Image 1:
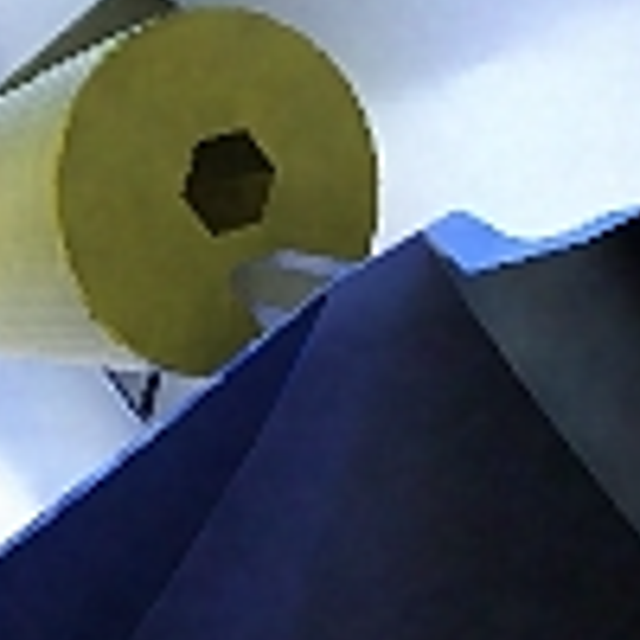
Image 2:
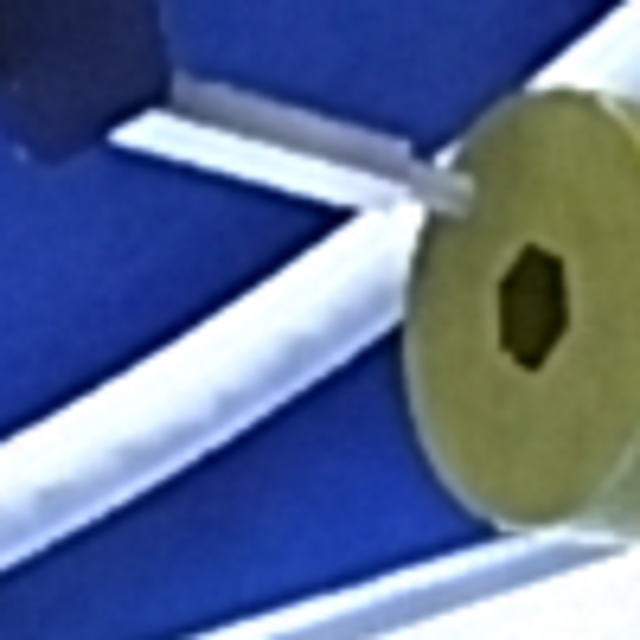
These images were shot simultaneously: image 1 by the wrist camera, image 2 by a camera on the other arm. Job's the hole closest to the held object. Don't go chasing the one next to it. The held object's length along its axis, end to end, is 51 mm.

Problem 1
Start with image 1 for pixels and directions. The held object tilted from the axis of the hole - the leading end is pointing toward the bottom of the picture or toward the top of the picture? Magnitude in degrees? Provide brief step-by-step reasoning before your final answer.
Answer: Leading end at (243, 281)
10 mm back along its center line: (308, 297)
If it were straight, that would be at (303, 279)
The difference has a component of 18.6 px toward the bottom of the picture
At about 15.13 px/mm, that's 18.6 / 15.13 = 1.2 mm
Its rear end leans asin(1.2 / 10) = 7° that way, so its leading end points toward the top of the picture
Final answer: 7° up

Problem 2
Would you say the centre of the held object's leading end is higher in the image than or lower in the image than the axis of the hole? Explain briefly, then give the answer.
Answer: Leading end at (243, 281), hole at (229, 181)
Gap along the axis ≈ 2.8 mm
Pushed straight in, it lands at (228, 282)
Its miss has a component of 99.8 px toward the bottom of the picture
Scale that way ≈ 13.13 px/mm
Offset = 99.8 / 13.13 = 7.6 mm
Final answer: Lower

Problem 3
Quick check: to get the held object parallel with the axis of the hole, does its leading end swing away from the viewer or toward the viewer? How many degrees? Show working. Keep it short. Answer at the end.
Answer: Leading end at (243, 281)
10 mm back along its center line: (308, 297)
If it were straight, that would be at (303, 279)
The difference has a component of 3.1 px away from the viewer
At about 12.58 px/mm, that's 3.1 / 12.58 = 0.2 mm
Its rear end leans asin(0.2 / 10) = 1° that way, so its leading end points toward the viewer
Final answer: 1° away
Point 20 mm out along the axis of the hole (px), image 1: (352, 157)
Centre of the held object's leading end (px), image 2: (466, 196)
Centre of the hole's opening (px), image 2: (532, 307)
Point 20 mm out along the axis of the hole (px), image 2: (242, 252)
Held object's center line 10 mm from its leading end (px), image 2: (316, 153)
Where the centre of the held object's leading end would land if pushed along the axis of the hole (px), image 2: (505, 205)
